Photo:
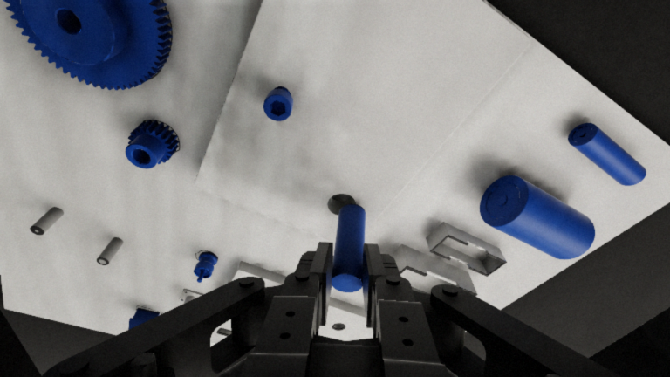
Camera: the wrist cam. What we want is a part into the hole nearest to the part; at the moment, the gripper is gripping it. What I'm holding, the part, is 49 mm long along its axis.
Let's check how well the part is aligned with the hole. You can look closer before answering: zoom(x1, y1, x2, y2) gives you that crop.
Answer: zoom(270, 130, 420, 280)
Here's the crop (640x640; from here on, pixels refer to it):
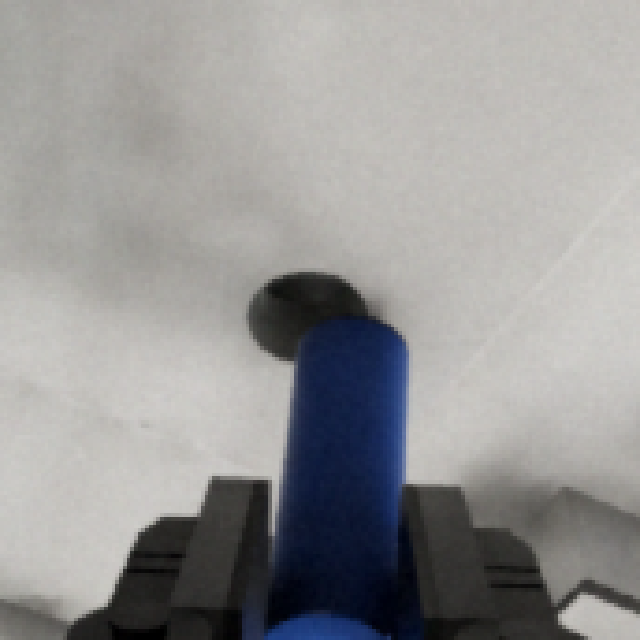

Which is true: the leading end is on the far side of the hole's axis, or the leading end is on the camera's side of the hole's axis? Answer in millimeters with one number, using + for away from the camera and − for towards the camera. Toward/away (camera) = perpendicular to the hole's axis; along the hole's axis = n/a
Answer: 4.5

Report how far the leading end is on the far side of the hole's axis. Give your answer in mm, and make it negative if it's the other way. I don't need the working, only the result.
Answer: 4.5

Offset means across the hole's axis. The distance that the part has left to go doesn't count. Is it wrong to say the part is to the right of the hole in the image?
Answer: No

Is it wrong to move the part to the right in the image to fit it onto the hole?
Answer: Yes

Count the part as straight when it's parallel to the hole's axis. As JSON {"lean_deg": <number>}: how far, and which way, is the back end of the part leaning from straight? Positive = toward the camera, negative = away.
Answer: {"lean_deg": -3}

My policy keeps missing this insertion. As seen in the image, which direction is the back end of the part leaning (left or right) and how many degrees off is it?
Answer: Left, 6 degrees

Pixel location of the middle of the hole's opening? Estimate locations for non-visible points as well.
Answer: (307, 319)

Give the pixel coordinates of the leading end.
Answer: (353, 353)

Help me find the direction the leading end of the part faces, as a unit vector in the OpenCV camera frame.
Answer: [0.10, -0.64, 0.76]

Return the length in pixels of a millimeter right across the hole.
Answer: 7.1

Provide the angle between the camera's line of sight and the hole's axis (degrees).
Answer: 40°

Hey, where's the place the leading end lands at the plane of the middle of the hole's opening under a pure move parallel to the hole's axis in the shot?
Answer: (352, 341)

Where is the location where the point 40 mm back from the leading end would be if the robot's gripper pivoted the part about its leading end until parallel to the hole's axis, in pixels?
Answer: (368, 579)

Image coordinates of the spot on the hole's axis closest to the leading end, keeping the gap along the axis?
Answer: (307, 330)

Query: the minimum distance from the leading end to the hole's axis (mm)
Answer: 7.7 mm
